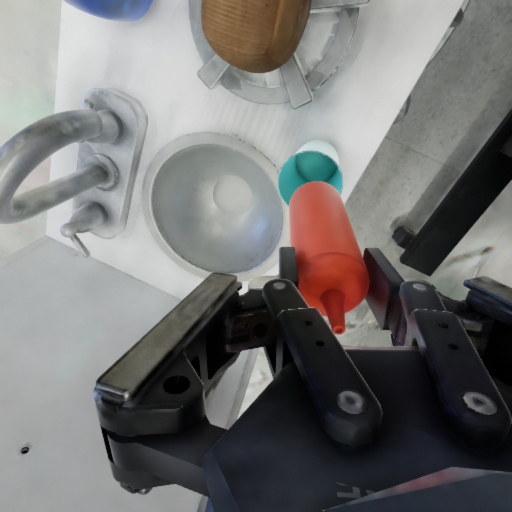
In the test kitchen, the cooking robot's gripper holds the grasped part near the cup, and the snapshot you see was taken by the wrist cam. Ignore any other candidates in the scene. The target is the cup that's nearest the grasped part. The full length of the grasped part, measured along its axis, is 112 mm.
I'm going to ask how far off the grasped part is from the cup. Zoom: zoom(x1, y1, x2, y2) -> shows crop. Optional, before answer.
zoom(140, 80, 420, 360)
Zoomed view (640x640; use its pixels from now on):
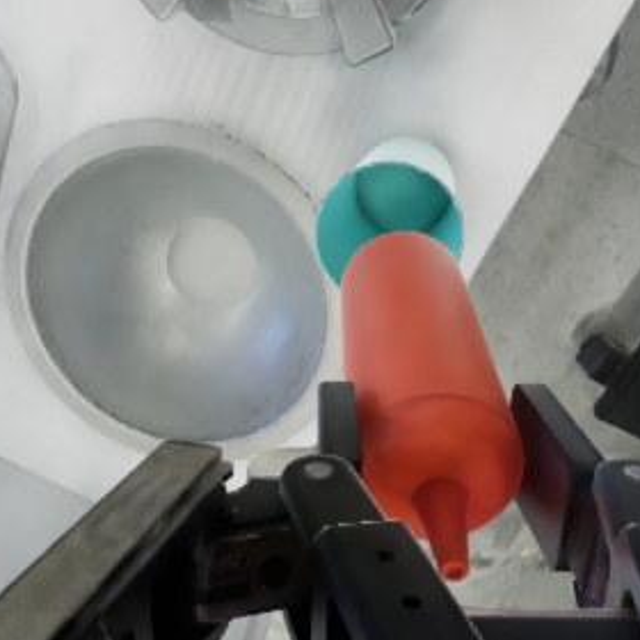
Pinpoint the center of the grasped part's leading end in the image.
(400, 286)
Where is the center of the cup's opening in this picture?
(387, 237)
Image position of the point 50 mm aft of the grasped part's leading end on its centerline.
(417, 378)
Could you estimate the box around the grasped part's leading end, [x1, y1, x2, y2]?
[340, 229, 460, 338]
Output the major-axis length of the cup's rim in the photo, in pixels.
145 px
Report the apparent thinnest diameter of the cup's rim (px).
140 px
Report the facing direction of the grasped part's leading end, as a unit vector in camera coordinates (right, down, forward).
[0.06, -0.55, 0.83]
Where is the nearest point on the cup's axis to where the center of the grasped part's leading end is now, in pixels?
(374, 275)
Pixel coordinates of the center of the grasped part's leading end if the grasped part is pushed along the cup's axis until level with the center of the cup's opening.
(409, 246)
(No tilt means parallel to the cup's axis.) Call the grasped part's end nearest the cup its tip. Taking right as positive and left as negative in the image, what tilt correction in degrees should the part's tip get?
10°
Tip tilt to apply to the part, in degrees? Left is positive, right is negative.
-10°
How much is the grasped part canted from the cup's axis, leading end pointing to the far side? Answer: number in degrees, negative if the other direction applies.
-3
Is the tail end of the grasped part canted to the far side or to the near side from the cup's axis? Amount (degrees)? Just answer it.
far side, 3°
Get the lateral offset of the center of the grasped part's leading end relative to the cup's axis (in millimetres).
7.9 mm
